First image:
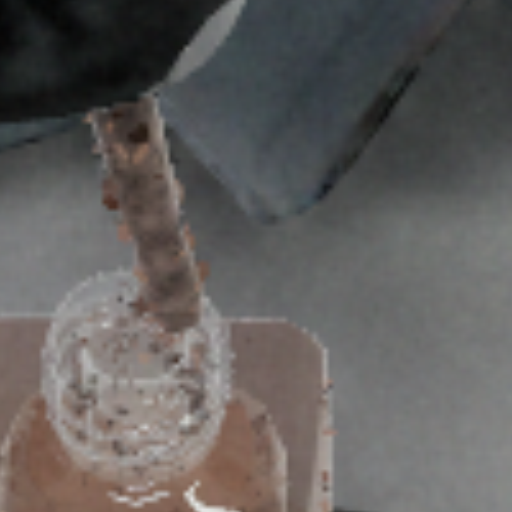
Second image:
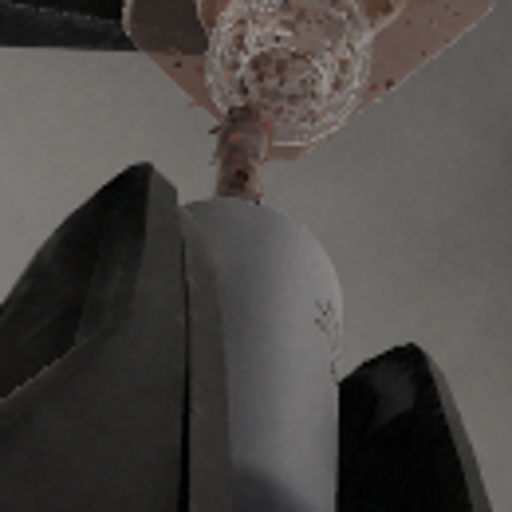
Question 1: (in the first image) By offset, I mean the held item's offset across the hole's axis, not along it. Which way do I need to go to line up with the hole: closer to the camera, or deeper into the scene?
Deeper into the scene.
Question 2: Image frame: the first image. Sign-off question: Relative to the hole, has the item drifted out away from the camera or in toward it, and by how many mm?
In toward the camera, 0.6 mm
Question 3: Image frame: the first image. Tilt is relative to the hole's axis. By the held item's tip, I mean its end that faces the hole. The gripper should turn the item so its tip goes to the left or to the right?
So the tip goes to the left.
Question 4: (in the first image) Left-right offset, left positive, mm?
-2.3 mm
